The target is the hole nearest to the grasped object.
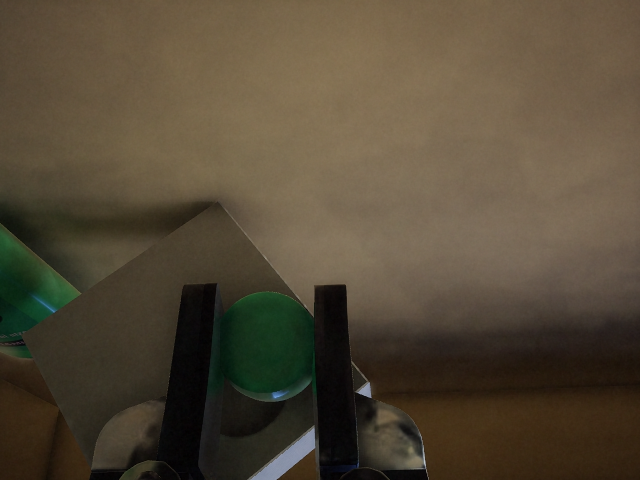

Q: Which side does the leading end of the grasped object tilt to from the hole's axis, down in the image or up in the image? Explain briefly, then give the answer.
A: Leading end at (271, 351)
10 mm back along its center line: (267, 343)
If it were straight, that would be at (263, 338)
The difference has a component of 5.6 px down in the image
At about 4.37 px/mm, that's 5.6 / 4.37 = 1.3 mm
Its back end leans asin(1.3 / 10) = 7° that way, so its leading end points up in the image
Answer: Up

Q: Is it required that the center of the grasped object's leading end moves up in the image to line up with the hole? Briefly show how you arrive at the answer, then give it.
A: Leading end at (271, 351), hole at (241, 387)
Gap along the axis ≈ 11.6 mm
Pushed straight in, it lands at (279, 365)
Its miss has a component of 20.9 px up in the image
Scale that way ≈ 3.93 px/mm
Offset = 20.9 / 3.93 = 5.3 mm
Answer: No

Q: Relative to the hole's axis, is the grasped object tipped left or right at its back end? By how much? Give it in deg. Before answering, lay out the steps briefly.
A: Leading end at (271, 351)
10 mm back along its center line: (267, 343)
If it were straight, that would be at (263, 338)
The difference has a component of 3.5 px right
At about 4.46 px/mm, that's 3.5 / 4.46 = 0.8 mm
Its back end leans asin(0.8 / 10) = 5° that way, so its leading end points left
Answer: Right, 5 degrees
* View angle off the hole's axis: 19 degrees
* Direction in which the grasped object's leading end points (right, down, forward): [0.02, 0.35, 0.94]
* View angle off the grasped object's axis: 11 degrees
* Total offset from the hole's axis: 11.0 mm
